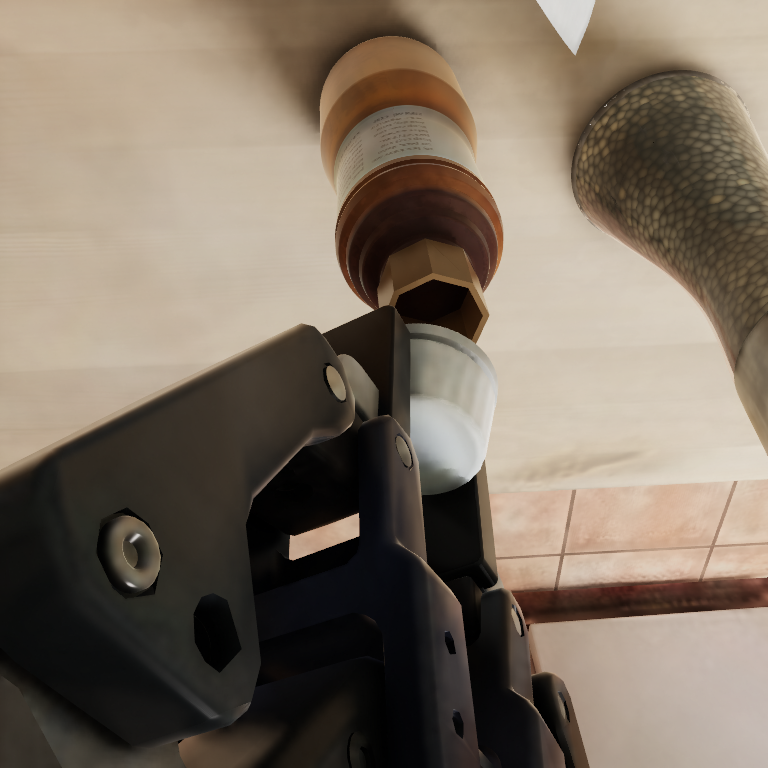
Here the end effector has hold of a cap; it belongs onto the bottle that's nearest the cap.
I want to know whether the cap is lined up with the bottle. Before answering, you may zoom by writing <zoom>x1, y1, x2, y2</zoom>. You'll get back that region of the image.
<zoom>300, 240, 540, 480</zoom>
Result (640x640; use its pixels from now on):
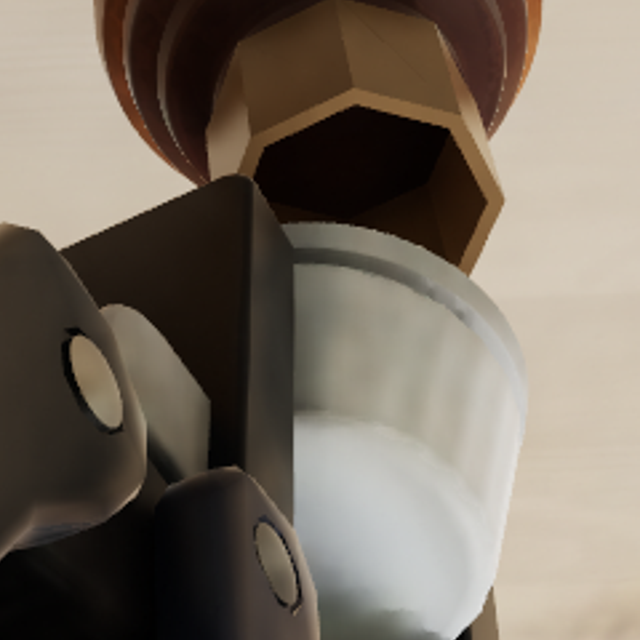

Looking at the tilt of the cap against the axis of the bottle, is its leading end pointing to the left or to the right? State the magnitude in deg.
13.8° right

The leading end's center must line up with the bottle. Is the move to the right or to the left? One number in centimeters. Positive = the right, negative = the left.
0.47

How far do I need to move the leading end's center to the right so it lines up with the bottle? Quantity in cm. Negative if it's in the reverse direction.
0.47
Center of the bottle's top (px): (360, 215)
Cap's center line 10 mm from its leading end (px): (312, 466)
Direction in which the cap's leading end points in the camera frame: [0.17, -0.65, 0.74]
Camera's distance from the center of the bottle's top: 18.1 cm
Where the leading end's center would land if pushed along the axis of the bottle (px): (304, 218)
